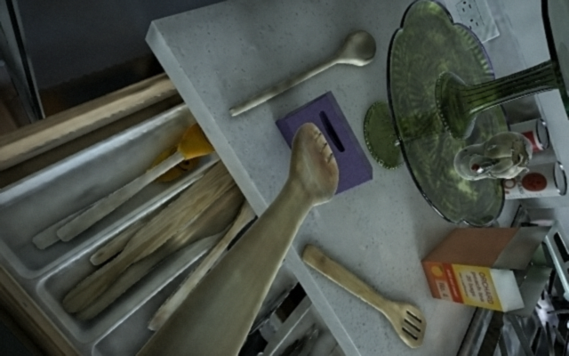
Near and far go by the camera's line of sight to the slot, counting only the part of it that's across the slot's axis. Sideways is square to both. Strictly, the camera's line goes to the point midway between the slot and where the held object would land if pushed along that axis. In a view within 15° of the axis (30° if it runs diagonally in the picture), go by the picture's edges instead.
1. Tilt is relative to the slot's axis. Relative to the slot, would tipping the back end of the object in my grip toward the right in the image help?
Yes
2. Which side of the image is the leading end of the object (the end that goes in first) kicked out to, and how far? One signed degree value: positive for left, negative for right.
-2°
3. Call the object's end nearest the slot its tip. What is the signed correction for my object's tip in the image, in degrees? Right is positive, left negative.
-2°
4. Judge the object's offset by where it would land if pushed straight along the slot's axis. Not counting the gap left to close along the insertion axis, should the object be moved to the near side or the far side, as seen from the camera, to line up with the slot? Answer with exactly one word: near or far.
far
